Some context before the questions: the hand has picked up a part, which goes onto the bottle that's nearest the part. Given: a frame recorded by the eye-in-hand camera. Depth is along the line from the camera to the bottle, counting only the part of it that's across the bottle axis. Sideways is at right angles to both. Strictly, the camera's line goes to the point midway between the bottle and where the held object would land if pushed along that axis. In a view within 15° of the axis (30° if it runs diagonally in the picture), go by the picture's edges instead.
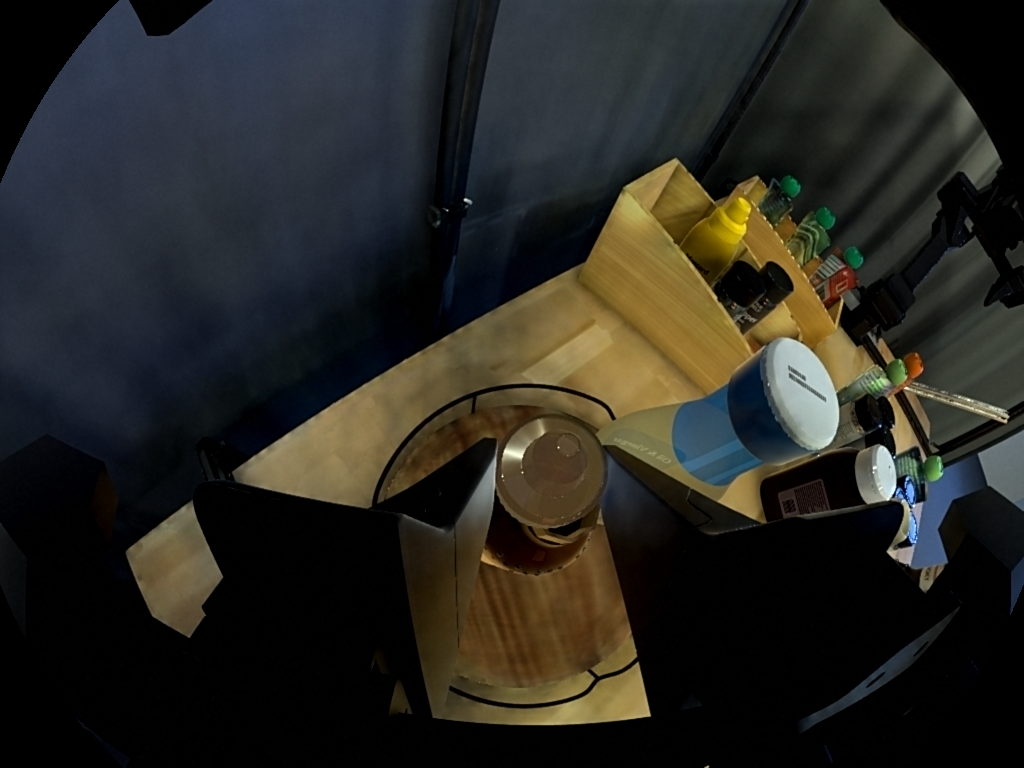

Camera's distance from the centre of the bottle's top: 13.4 cm
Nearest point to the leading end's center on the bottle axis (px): [587, 499]
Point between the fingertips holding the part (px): [540, 458]
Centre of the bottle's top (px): [568, 507]
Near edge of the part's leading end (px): [499, 500]
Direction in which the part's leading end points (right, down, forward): [-0.03, 0.41, 0.91]
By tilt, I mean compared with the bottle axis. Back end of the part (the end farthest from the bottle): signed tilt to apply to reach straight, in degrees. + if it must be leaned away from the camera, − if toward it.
9°
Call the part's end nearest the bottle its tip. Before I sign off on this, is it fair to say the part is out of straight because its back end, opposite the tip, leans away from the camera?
No
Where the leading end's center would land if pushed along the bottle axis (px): [531, 488]
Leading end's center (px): [545, 478]
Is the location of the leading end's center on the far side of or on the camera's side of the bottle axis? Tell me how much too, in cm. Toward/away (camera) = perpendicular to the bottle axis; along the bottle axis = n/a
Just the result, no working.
Camera's side, 0.88 cm
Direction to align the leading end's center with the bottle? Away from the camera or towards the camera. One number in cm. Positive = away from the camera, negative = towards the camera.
0.88
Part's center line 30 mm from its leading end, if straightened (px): [581, 451]
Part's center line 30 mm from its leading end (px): [561, 454]
